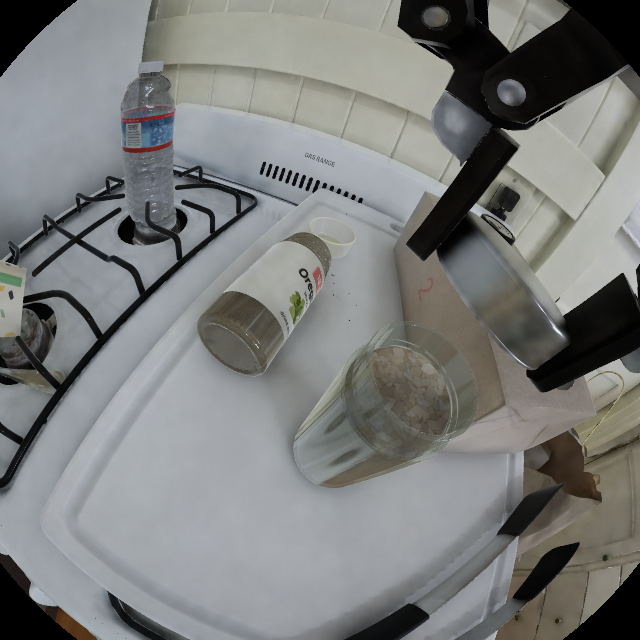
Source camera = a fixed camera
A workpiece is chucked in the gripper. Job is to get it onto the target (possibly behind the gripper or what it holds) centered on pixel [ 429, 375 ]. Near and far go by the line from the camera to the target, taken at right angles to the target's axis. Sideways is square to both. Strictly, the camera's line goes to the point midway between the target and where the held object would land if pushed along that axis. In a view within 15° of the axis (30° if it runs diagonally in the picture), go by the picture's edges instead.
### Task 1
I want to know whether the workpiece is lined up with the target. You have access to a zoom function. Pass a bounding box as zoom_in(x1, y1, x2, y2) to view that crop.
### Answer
zoom_in(320, 230, 600, 510)
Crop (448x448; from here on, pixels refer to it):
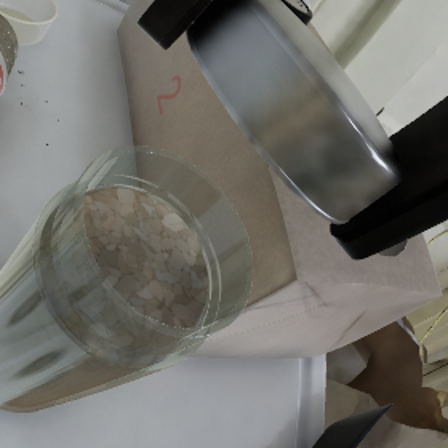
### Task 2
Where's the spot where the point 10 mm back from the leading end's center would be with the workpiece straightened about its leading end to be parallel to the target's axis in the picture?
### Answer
[311, 72]
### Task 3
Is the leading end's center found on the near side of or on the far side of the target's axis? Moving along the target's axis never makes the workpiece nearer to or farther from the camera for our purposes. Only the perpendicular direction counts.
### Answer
Far side
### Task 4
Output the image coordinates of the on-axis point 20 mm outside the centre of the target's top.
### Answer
[246, 165]
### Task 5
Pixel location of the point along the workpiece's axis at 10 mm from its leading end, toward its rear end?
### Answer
[316, 75]
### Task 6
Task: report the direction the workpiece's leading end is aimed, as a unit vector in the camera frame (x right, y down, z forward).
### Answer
[-0.46, 0.59, 0.67]
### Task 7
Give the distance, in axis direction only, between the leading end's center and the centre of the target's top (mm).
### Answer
22 mm
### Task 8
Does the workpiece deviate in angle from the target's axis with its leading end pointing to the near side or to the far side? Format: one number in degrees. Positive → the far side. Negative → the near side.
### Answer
-10
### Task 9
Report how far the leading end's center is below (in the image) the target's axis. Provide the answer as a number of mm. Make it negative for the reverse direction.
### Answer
-2
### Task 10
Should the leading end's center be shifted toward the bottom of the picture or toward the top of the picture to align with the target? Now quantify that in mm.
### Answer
Down, 2 mm
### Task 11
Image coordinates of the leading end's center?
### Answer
[275, 112]
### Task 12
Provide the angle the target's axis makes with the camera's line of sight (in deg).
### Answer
47°
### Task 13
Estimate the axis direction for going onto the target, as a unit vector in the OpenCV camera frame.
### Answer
[-0.27, 0.62, 0.74]
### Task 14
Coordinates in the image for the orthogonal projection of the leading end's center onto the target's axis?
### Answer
[255, 156]
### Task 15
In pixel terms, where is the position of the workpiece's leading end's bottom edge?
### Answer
[348, 214]
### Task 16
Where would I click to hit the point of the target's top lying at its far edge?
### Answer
[221, 187]
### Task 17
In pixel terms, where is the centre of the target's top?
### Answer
[174, 232]
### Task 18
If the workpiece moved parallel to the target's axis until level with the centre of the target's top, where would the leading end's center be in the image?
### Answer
[206, 185]
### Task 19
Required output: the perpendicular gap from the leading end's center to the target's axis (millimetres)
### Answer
16 mm
